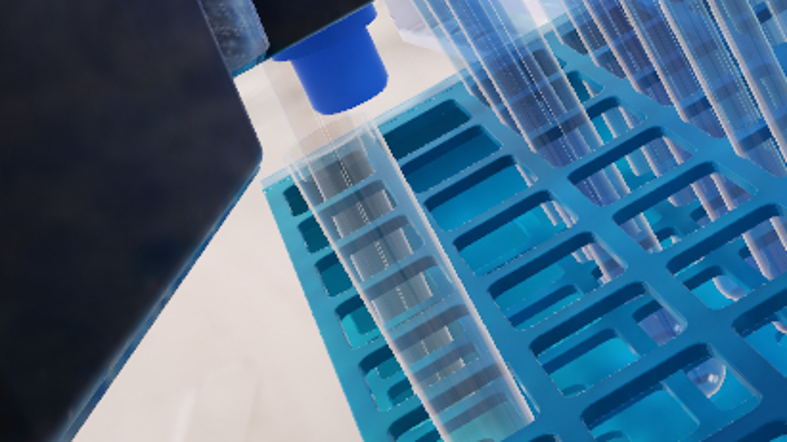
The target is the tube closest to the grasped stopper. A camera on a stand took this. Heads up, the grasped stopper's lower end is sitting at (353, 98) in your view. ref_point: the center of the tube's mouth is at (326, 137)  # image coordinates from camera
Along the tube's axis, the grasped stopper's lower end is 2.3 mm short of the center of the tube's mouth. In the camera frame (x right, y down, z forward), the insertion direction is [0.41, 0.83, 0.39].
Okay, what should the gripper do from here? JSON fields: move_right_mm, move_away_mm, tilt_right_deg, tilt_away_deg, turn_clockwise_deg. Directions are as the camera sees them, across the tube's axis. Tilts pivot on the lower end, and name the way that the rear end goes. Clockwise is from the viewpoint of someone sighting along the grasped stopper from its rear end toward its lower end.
{"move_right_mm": -5.1, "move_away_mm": -1.5, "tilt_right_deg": -4, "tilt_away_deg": -2, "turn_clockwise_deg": 0}
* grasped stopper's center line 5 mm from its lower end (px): (336, 61)
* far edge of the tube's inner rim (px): (321, 127)
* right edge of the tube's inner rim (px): (363, 117)
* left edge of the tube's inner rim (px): (289, 157)
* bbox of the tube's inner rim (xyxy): [289, 115, 364, 160]
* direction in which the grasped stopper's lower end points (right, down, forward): [0.36, 0.86, 0.35]
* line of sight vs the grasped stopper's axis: 76 deg
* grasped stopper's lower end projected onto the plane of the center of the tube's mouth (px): (362, 114)
